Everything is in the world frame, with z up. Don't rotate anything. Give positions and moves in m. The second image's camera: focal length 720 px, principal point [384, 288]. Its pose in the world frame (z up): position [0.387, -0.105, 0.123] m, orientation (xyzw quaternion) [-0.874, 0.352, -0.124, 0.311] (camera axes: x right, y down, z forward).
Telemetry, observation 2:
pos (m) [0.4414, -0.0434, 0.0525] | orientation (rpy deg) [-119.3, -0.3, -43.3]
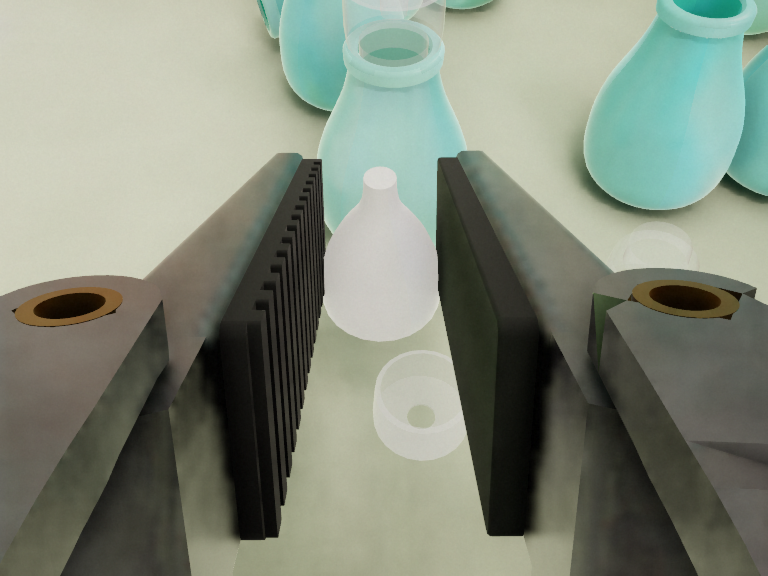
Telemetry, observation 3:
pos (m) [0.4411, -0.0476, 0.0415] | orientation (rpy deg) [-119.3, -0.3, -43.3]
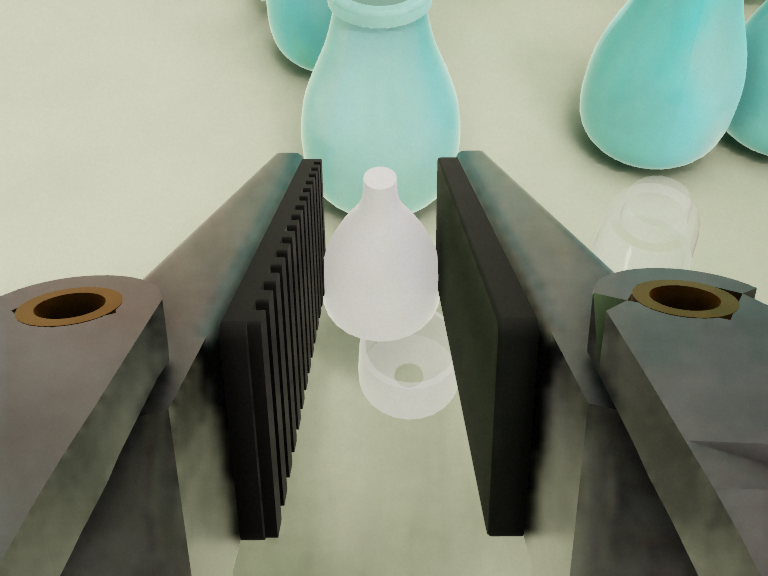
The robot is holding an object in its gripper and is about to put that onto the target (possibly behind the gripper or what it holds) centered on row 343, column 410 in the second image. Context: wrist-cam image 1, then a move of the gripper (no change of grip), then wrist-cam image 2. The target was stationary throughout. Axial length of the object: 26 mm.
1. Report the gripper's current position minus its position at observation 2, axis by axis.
[-0.0003, -0.0042, -0.0110]
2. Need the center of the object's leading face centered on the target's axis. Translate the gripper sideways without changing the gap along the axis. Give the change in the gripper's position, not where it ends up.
[0.0055, -0.0021, 0.0000]
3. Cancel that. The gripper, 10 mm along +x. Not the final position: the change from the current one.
[0.0100, 0.0000, 0.0000]
